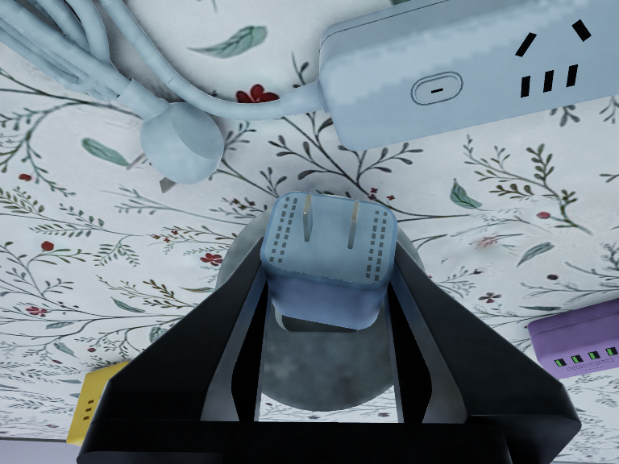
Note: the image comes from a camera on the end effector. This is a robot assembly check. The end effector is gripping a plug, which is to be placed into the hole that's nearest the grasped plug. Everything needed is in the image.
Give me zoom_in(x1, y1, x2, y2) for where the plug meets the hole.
zoom_in(220, 120, 420, 320)
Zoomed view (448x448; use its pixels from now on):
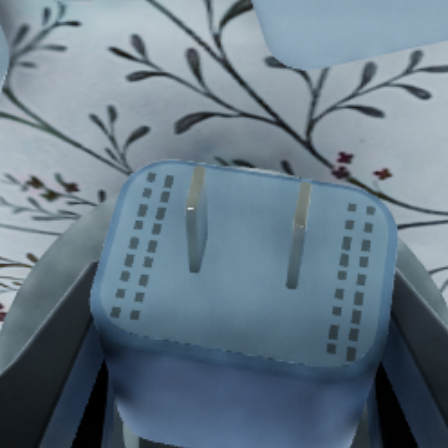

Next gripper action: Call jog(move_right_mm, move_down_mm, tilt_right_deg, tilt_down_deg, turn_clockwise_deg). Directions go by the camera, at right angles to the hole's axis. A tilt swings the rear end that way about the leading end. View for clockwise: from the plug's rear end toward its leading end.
jog(-2.8, 0.4, -1, 14, -10)
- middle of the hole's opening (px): (227, 395)
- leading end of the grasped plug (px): (242, 373)
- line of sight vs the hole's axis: 6°

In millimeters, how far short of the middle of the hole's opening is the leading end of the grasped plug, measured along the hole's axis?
Can't tell exactly when looking along the axis: about 18 to 38 mm. A side view would help.
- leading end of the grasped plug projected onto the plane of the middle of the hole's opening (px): (241, 392)
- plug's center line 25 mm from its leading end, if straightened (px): (243, 349)
